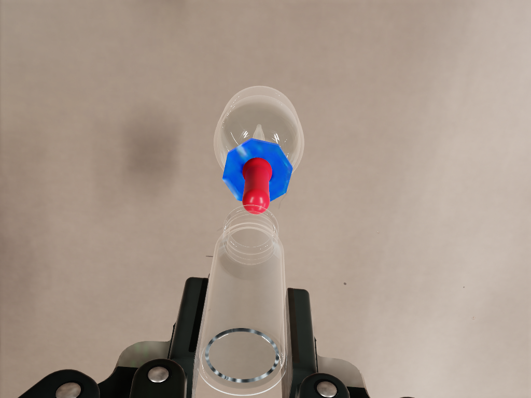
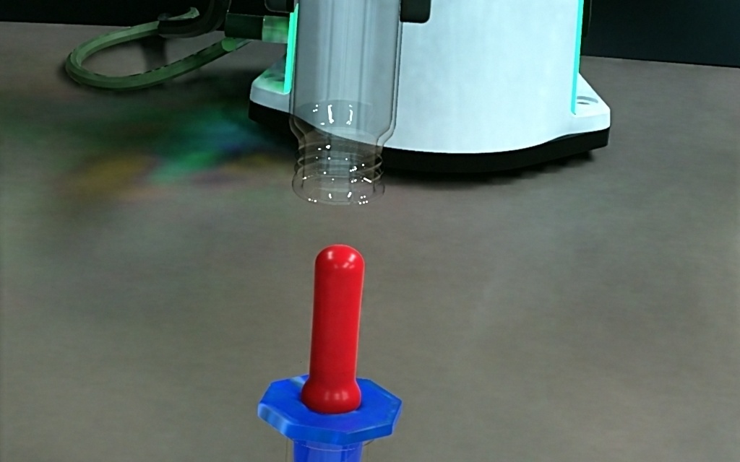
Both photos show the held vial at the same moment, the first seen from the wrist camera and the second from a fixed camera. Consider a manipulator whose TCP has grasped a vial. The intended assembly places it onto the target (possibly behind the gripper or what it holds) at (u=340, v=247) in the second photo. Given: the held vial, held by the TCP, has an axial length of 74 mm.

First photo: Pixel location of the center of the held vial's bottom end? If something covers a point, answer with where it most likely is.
[251, 227]
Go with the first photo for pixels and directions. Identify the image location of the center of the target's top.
[255, 205]
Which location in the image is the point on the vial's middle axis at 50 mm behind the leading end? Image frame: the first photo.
[245, 308]
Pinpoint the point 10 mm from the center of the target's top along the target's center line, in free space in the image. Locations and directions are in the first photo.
[255, 215]
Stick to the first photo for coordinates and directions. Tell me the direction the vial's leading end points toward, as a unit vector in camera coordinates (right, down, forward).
[0.01, -0.47, 0.88]
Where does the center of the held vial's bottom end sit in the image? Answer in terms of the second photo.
[338, 191]
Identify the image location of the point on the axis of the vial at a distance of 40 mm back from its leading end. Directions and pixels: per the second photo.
[346, 40]
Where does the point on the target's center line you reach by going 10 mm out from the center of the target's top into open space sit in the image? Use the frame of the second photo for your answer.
[343, 210]
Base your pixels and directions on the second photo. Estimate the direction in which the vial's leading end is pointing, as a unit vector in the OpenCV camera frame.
[-0.06, 0.92, 0.39]
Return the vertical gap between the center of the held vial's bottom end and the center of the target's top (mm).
15.9 mm
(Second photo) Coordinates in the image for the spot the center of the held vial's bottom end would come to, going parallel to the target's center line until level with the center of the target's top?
[334, 250]
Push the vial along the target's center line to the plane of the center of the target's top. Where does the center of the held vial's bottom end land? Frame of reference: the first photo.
[252, 211]
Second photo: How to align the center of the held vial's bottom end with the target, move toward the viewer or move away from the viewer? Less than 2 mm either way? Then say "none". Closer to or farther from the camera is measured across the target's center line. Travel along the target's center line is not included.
Away
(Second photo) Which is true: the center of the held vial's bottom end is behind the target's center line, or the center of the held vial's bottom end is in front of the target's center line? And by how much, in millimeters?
In front, 2.9 mm
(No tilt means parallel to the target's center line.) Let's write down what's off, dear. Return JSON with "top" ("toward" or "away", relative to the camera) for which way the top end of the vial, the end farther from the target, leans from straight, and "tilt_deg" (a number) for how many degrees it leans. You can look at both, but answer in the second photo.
{"top": "toward", "tilt_deg": 3}
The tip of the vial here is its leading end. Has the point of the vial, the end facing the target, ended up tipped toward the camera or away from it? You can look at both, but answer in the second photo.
Away from it
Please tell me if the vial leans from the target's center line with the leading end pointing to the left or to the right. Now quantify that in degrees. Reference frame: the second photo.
0°
